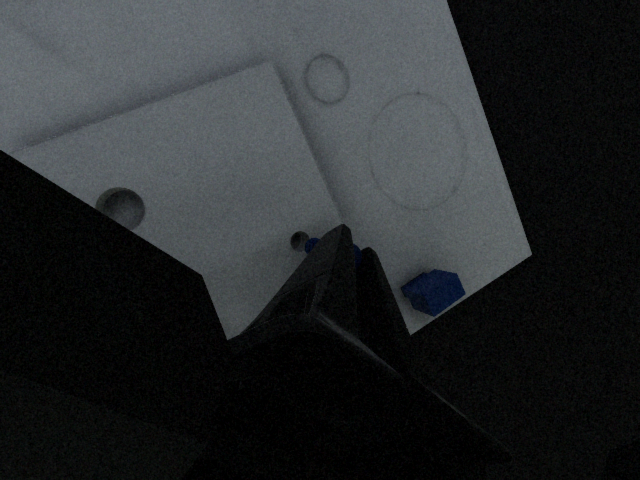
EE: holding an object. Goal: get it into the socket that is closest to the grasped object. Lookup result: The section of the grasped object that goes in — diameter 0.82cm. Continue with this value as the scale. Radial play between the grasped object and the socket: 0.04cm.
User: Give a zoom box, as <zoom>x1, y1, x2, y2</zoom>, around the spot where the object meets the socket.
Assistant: <zoom>260, 190, 360, 290</zoom>
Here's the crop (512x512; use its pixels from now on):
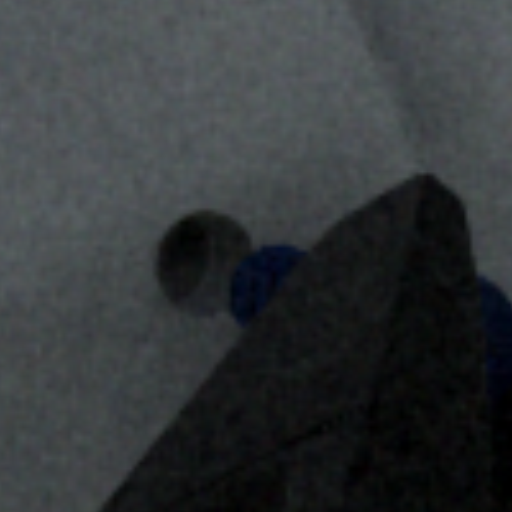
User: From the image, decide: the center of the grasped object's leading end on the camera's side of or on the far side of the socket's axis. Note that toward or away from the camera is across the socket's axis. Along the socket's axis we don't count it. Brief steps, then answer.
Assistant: Leading end at x=269, y=289, socket at x=206, y=263
Gap along the axis ≈ 4.5 mm
Pushed straight in, it lands at x=253, y=286
Its miss has a component of 49.6 px away from the camera
Scale that way ≈ 10.83 px/mm
Offset = 49.6 / 10.83 = 4.6 mm
Answer: Far side
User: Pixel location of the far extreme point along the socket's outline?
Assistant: x=254, y=273
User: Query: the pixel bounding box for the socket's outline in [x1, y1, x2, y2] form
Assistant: [157, 212, 255, 315]
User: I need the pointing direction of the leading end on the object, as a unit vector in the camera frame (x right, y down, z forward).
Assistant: [-0.51, -0.16, 0.84]
